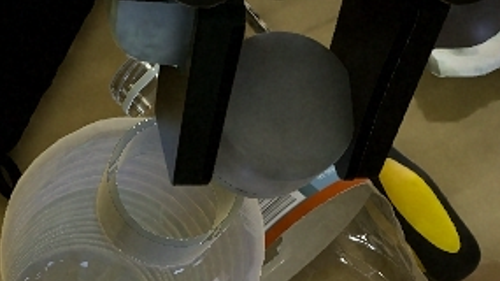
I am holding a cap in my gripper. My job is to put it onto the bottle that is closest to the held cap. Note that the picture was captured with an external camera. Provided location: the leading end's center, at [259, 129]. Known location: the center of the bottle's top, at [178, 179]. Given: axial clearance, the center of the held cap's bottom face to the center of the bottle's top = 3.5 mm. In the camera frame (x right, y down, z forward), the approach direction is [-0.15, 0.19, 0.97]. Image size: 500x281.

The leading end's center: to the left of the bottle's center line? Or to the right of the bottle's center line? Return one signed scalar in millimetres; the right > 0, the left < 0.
14.6

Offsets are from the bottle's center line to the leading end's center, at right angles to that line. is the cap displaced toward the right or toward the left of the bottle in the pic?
toward the right

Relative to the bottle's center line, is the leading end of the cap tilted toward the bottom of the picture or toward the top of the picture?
up

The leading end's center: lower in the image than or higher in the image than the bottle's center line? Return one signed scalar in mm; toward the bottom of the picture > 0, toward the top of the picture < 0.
-9.0

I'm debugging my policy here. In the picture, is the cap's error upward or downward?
Upward

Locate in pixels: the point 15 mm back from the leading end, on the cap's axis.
[284, 104]

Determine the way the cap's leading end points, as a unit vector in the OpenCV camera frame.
[-0.12, 0.10, 0.99]

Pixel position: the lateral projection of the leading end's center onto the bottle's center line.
[182, 172]

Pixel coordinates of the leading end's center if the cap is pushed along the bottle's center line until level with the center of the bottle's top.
[254, 136]
